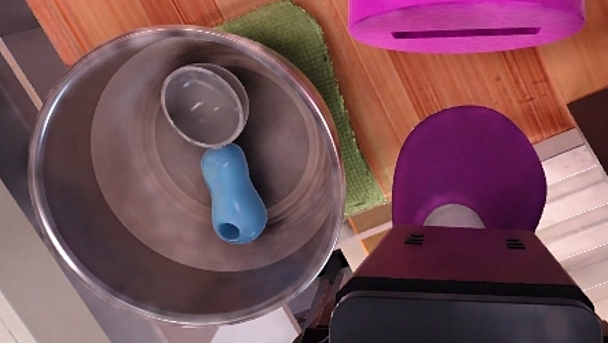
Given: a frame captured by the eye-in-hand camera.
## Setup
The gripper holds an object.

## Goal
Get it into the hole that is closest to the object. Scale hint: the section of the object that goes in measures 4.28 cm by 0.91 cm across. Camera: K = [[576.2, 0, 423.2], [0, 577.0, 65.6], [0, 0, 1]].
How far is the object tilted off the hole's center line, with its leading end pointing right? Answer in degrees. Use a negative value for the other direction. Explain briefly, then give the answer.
Leading end at (468, 105)
30 mm back along its center line: (468, 212)
If it were straight, that would be at (471, 212)
The difference has a component of 3.2 px left
At about 3.59 px/mm, that's 3.2 / 3.59 = 0.9 mm
Its tail end leans asin(0.9 / 30) = 2° that way, so its leading end points right
Answer: +2

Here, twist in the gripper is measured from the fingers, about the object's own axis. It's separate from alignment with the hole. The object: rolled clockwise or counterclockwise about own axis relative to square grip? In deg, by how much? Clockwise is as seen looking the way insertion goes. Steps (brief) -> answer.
Across its leading end, its midline runs from (441, 105) to (495, 105)
Square in the fingers, that would run from (441, 105) to (495, 105)
So it's rolled about 0°
Answer: 0°

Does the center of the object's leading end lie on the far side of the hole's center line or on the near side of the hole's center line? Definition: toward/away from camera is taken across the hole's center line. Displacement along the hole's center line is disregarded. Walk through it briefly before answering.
Leading end at (468, 105), hole at (465, 33)
Gap along the axis ≈ 22.2 mm
Pushed straight in, it lands at (465, 29)
Its miss has a component of 3.2 px to the near side
Scale that way ≈ 0.71 px/mm
Offset = 3.2 / 0.71 = 4.5 mm
Answer: Near side

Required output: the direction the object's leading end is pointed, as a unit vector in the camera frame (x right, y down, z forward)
[0.01, -0.99, 0.14]

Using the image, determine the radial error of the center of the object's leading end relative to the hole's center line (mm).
4.5
